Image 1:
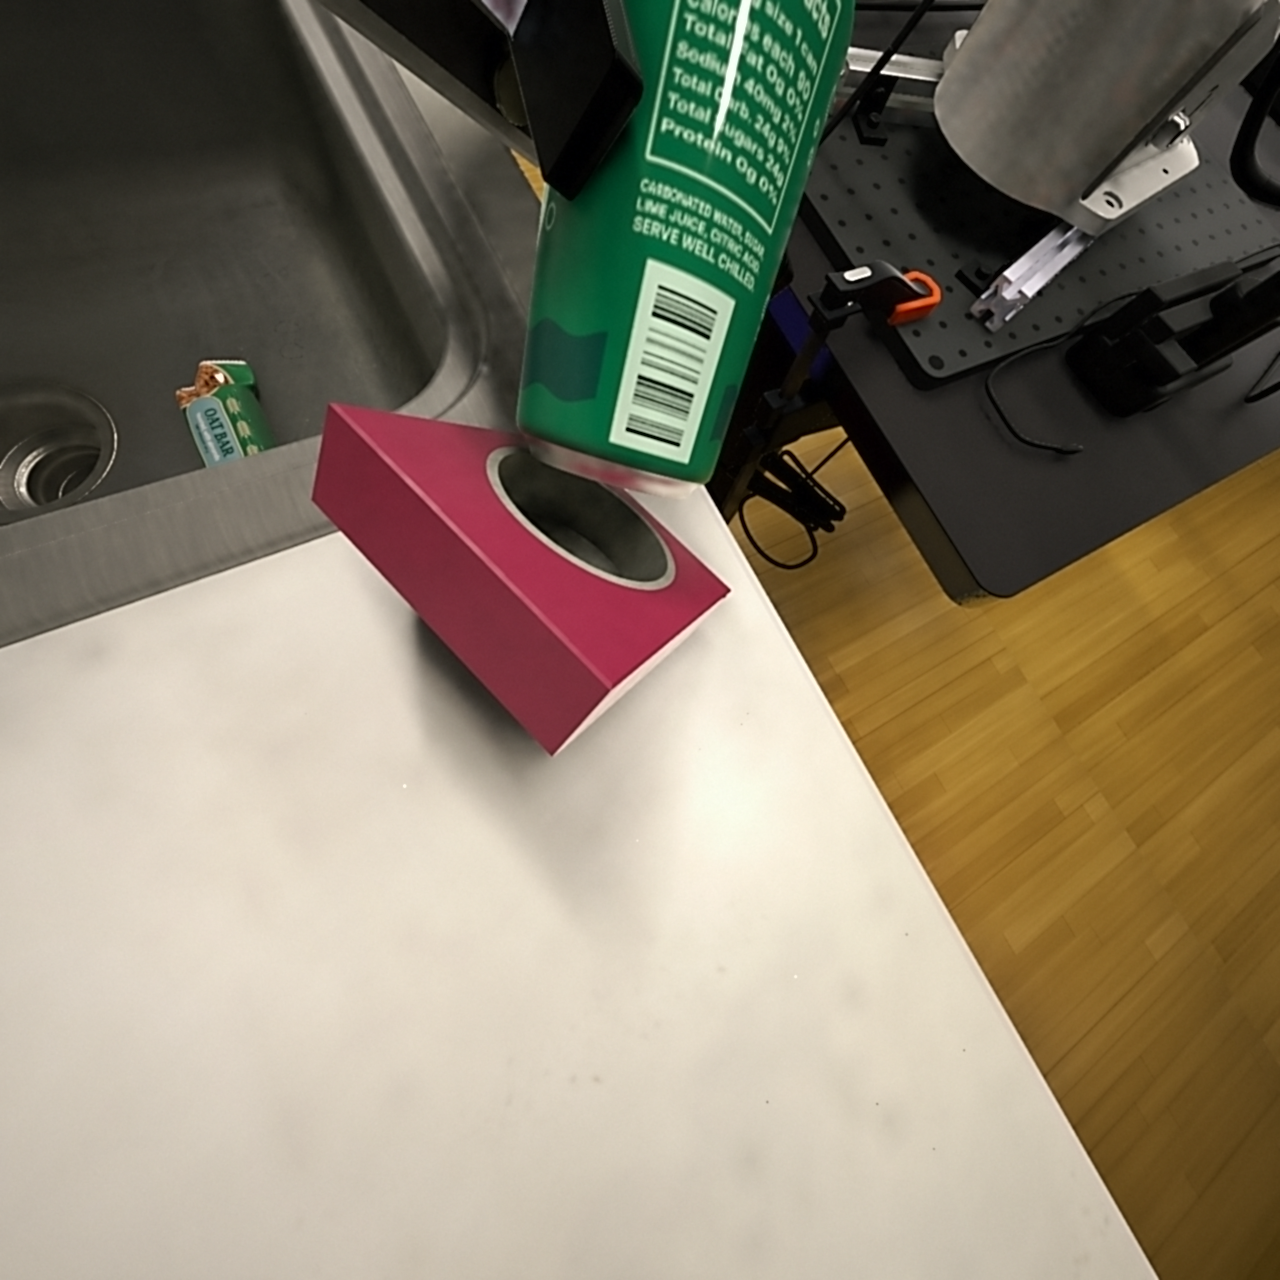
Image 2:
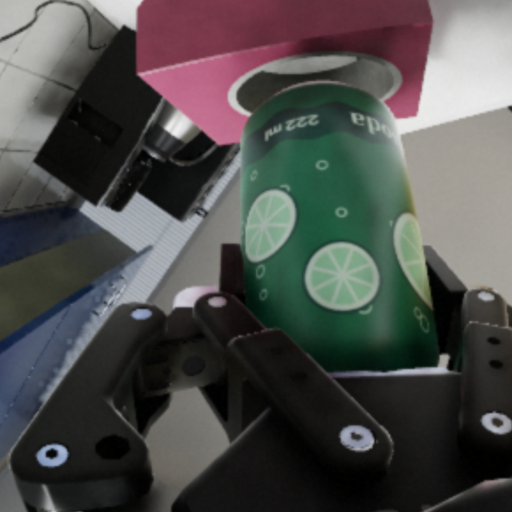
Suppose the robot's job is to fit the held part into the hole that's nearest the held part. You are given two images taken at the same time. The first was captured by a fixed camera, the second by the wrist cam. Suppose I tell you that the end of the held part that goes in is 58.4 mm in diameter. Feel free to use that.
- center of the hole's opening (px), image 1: (591, 514)
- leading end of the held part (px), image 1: (611, 476)
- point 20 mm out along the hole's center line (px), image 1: (624, 461)
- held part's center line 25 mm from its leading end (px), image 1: (631, 383)
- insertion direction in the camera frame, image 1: [-0.56, 0.65, 0.52]
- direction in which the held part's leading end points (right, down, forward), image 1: [-0.26, 0.87, 0.42]
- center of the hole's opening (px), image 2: (315, 91)
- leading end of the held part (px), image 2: (318, 125)
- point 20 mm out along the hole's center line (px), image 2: (321, 140)
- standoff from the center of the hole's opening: 0.0141 m
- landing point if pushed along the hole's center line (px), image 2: (313, 91)
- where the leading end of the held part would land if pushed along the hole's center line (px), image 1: (588, 513)
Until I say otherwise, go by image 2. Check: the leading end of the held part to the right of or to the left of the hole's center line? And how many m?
left, 0.0007 m
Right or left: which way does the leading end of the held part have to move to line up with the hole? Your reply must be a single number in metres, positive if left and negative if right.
-0.0007
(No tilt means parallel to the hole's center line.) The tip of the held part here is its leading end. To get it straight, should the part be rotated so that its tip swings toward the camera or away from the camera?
Toward the camera
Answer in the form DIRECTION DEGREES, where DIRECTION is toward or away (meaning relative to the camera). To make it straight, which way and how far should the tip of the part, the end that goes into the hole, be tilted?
toward 22.3
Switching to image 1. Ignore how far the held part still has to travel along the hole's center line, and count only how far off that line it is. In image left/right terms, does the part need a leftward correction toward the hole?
No
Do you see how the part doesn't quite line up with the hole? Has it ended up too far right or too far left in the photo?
It's ended up too far left.
